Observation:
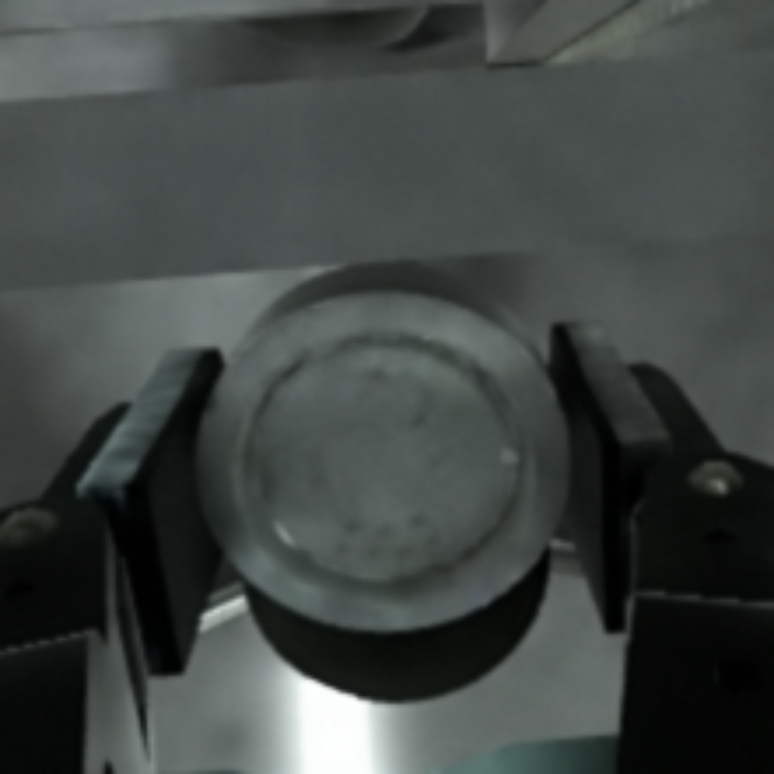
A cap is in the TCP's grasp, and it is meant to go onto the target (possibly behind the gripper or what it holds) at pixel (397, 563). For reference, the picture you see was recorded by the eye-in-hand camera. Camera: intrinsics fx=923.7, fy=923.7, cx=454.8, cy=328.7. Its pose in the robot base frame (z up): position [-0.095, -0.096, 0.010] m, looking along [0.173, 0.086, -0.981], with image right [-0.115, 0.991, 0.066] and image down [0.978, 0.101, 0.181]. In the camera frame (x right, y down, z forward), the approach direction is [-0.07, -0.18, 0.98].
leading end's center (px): [388, 424]
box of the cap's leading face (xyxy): [218, 262, 554, 568]
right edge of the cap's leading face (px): [555, 424]
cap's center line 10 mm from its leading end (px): [386, 461]
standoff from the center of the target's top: 5.3 mm
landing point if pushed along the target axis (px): [388, 412]

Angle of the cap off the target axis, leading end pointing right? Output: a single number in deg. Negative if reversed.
1

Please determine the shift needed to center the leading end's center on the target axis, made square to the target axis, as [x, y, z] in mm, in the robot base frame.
[20.2, 3.2, 0.0]

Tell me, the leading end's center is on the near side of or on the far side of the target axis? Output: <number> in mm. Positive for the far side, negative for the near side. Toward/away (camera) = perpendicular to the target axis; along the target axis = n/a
-20.4

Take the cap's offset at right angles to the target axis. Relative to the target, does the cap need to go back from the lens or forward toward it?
Back from the lens, 20.4 mm.

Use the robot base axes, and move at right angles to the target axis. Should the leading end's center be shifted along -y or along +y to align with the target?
+y

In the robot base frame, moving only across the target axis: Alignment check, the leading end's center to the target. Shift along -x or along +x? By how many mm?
+x, 20.2 mm

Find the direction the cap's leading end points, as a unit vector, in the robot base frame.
[-0.14, 0.00, -0.99]

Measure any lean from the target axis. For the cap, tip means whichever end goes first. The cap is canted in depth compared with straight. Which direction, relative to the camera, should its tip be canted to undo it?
Away from the camera

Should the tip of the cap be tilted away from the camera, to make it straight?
Yes

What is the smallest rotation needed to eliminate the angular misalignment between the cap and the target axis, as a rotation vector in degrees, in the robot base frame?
[0, -8, 0]
